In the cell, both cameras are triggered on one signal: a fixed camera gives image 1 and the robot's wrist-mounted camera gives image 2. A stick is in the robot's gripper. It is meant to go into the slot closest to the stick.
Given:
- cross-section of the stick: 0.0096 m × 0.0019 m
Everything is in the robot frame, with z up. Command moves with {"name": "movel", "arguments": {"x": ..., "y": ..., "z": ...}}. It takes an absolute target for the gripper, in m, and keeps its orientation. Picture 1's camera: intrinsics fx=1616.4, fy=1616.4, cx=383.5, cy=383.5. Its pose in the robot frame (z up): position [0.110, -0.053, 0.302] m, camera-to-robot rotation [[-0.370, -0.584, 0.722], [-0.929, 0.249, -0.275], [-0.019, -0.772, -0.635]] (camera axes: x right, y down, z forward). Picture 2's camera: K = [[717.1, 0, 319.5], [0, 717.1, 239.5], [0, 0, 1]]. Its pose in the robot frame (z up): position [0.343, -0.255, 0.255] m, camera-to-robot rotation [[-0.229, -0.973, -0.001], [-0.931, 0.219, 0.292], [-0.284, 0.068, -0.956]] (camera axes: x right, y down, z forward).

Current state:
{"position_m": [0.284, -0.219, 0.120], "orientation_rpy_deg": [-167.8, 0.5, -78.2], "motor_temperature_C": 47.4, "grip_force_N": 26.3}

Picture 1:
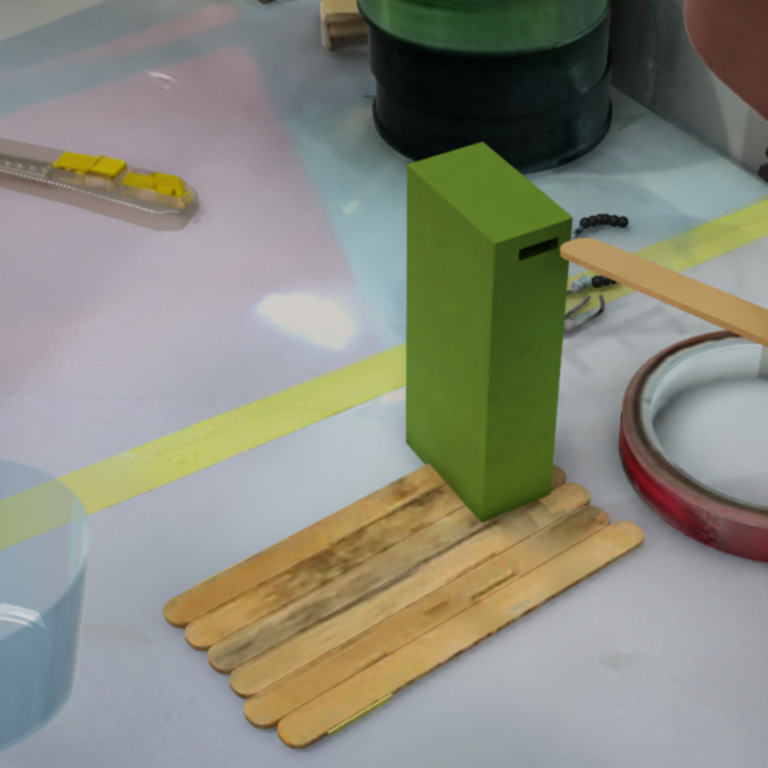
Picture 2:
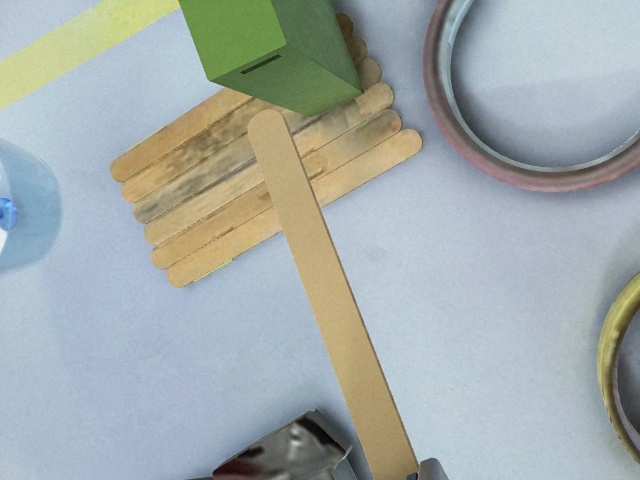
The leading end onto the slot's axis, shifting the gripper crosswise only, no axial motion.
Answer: {"name": "movel", "arguments": {"x": 0.284, "y": -0.220, "z": 0.110}}
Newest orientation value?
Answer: [-167.8, 0.5, -78.2]
